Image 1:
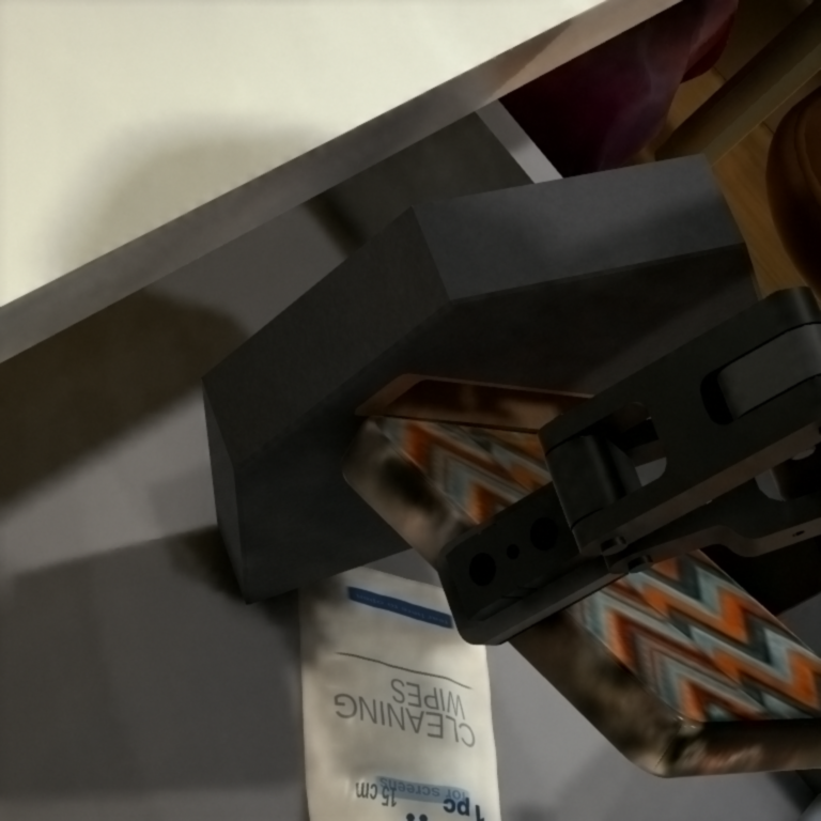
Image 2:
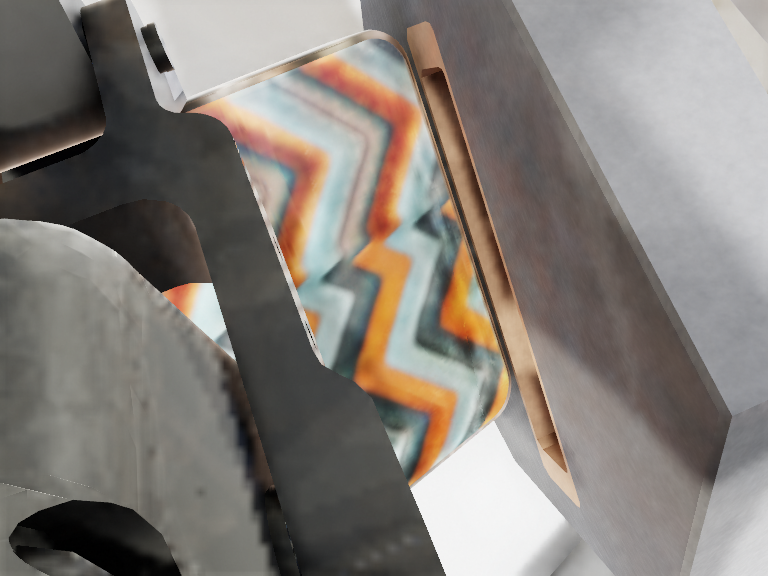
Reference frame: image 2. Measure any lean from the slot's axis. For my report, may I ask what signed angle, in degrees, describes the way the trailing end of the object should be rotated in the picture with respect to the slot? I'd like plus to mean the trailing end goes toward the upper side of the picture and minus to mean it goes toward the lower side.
+8.6°
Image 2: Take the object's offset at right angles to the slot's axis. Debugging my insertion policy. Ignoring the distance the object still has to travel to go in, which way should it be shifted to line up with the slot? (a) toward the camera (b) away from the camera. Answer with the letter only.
a
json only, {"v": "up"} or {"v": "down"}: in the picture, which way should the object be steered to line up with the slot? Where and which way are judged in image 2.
{"v": "down"}
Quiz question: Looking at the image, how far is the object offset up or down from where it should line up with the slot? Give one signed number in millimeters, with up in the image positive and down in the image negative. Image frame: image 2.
+13.7 mm
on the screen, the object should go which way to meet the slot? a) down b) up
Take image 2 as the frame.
a
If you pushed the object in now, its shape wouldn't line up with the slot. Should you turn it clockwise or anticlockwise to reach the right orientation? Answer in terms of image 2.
Turn it anticlockwise.
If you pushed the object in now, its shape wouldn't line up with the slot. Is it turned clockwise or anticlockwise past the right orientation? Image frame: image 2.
It's turned clockwise past it.
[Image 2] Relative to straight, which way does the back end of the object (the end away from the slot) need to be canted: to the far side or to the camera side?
Far side
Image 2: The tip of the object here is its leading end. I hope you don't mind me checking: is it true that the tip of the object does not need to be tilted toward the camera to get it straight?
No
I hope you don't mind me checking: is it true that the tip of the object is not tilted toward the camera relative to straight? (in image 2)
Yes
